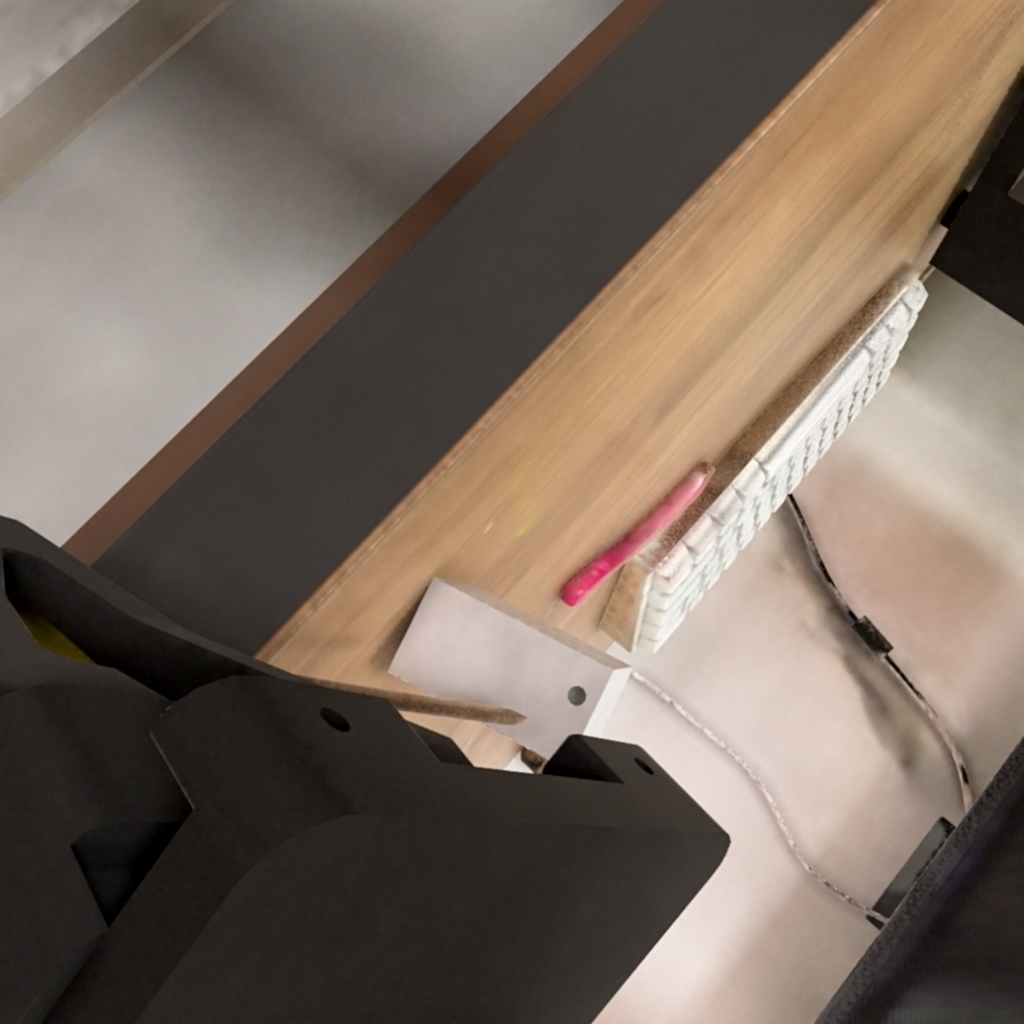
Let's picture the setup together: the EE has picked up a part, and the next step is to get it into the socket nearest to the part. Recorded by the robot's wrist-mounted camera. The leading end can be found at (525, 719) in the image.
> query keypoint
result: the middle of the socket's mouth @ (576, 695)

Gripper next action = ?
Swing the part's rear end 18 degrees to the right and 8 degrees toward the bottom of the picture, pivoting on its leading end. Shift the part 9 mm to the right and 5 mm toward the top of the picture. Then push it straight in.
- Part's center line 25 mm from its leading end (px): (472, 711)
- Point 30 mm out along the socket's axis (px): (556, 701)
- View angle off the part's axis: 31 degrees
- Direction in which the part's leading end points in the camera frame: [0.52, 0.24, 0.82]
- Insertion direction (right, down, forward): [0.23, 0.13, 0.97]
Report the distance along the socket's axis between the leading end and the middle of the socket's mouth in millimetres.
Can't tell exactly when looking along the axis: roughly 0 to 28 mm. A look from the side would settle it.
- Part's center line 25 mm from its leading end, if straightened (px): (503, 726)
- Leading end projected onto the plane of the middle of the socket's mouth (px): (544, 714)
